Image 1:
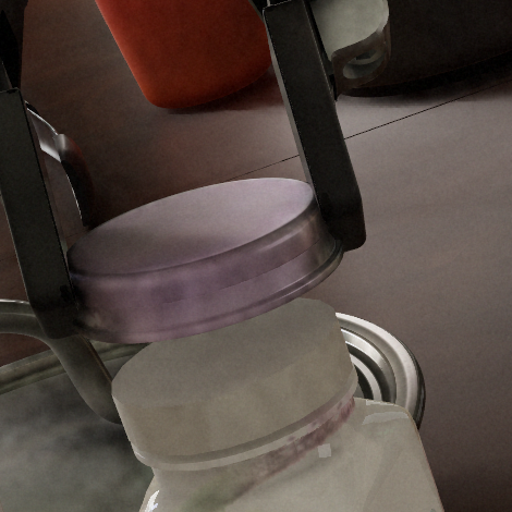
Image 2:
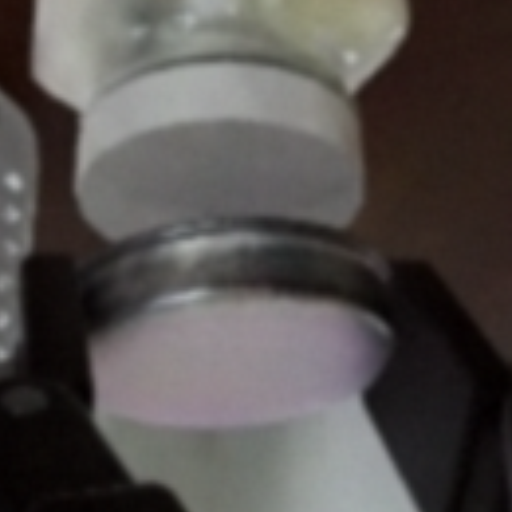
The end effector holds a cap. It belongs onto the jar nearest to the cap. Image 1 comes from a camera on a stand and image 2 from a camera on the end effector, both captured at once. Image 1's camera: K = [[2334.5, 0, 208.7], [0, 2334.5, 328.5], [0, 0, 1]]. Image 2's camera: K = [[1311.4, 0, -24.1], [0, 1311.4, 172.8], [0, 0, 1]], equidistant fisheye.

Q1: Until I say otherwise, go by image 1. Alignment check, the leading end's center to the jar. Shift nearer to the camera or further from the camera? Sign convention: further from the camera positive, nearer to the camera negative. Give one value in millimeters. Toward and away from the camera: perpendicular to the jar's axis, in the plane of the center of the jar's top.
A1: +4

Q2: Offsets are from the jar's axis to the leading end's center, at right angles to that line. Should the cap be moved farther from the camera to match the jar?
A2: Yes

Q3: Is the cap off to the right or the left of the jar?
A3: It's off to the right.
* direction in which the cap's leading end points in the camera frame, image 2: [0.03, -0.85, 0.52]
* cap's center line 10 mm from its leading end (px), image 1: [191, 229]
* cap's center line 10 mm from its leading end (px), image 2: [230, 366]
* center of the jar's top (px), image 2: [221, 199]
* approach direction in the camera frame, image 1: [0.32, 0.89, 0.33]
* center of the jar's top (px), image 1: [223, 350]
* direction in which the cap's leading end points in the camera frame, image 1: [0.27, 0.91, 0.32]

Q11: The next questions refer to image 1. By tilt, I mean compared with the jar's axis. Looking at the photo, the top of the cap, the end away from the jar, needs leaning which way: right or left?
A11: left

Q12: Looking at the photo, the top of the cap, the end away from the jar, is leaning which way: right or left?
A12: right
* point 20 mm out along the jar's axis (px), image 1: [182, 239]
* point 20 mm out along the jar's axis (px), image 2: [222, 336]
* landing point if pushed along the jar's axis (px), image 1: [233, 356]
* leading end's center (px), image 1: [208, 287]
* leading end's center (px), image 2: [225, 296]
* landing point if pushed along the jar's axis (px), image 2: [225, 215]
